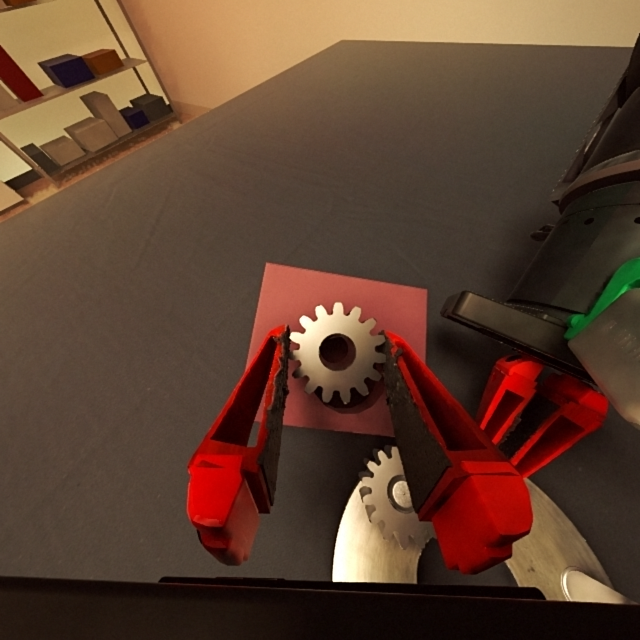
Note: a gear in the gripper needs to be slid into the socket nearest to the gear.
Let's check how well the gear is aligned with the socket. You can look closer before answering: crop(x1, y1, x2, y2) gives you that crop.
crop(230, 220, 440, 430)
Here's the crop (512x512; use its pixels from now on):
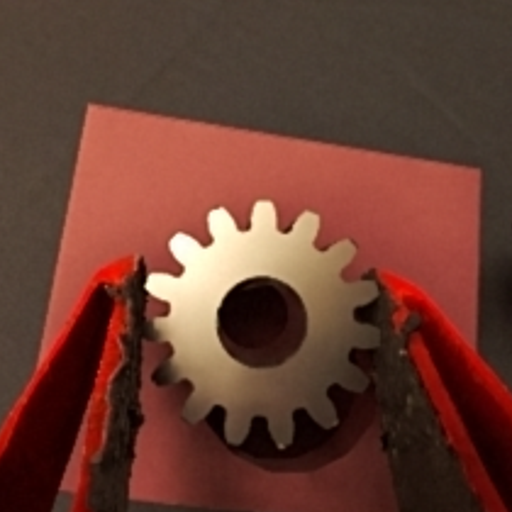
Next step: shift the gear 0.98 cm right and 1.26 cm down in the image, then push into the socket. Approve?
No. Swing the gear's rear end 7° right and 7° up in the image, pivoting on its leading end. Then make that move, and push it straight in.
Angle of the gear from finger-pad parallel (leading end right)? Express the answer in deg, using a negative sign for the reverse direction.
0
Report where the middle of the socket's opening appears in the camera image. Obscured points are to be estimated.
(290, 371)
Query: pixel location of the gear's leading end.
(253, 313)
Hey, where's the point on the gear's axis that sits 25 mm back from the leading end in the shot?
(261, 321)
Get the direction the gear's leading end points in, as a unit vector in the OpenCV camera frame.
[0.01, 0.08, 1.00]
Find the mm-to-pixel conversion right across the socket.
4.3
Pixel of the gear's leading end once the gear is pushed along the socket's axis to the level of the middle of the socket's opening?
(247, 316)
